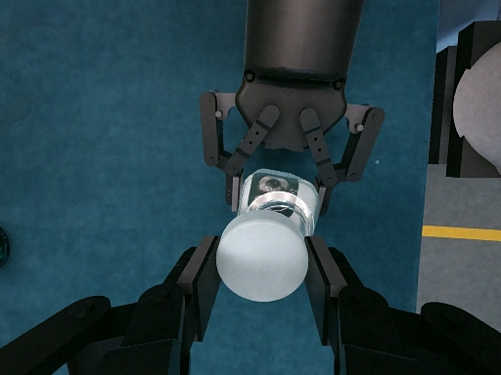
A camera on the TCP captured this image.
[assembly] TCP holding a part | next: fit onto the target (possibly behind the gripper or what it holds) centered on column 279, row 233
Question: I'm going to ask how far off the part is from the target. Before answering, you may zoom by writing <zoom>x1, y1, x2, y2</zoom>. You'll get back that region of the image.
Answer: <zoom>200, 200, 350, 350</zoom>
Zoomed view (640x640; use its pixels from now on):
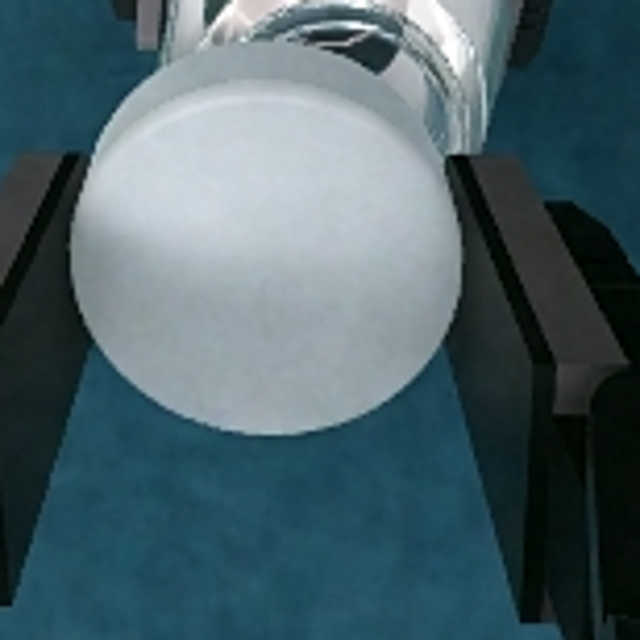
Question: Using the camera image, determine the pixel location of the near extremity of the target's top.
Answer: [331, 18]
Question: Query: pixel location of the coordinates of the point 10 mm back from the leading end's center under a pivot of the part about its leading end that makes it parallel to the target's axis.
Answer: [263, 247]
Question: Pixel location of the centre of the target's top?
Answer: [338, 140]
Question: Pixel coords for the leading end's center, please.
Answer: [265, 210]
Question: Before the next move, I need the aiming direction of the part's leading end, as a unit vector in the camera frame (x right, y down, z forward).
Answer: [0.06, -0.25, 0.97]
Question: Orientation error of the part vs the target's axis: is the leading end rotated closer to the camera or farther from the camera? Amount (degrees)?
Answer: Closer, 9°
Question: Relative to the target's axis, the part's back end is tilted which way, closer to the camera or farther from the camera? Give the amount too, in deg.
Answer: Farther, 9°
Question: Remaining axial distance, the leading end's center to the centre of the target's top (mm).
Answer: 26 mm
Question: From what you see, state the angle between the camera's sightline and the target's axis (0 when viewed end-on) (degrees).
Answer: 17°
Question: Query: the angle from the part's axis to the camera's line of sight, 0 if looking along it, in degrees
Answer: 29°
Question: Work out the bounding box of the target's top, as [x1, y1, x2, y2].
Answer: [218, 20, 462, 258]
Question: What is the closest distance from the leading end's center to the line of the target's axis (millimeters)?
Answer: 9 mm
